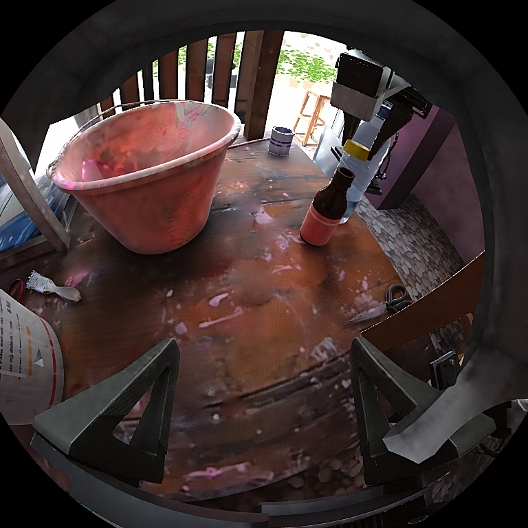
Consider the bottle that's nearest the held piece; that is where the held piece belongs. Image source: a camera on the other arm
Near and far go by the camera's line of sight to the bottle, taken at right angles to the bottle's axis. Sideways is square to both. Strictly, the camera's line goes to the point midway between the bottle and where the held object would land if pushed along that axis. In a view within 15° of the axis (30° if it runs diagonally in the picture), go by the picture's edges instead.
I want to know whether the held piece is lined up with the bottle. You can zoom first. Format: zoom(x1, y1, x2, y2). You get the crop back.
zoom(290, 100, 390, 200)
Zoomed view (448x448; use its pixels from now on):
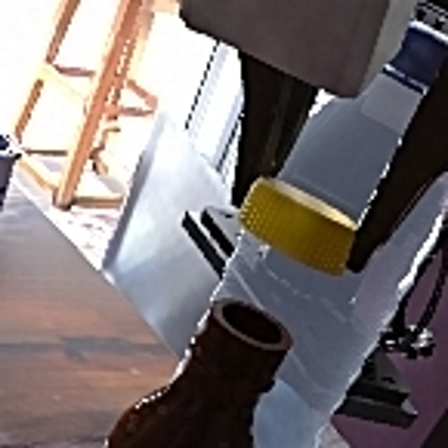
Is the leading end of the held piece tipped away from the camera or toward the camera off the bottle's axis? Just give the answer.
toward
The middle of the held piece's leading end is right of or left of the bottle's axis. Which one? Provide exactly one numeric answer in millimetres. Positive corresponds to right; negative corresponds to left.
0
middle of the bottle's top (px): (252,323)
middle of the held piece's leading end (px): (289,246)
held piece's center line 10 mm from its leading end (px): (305,214)
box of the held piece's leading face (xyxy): [236, 217, 341, 276]
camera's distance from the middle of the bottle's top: 27.6 cm
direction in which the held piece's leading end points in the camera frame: [-0.26, 0.63, 0.73]
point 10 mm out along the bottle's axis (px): (266,295)
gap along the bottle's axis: 27 mm
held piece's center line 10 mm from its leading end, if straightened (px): (304,215)
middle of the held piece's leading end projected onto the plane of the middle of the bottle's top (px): (250,326)
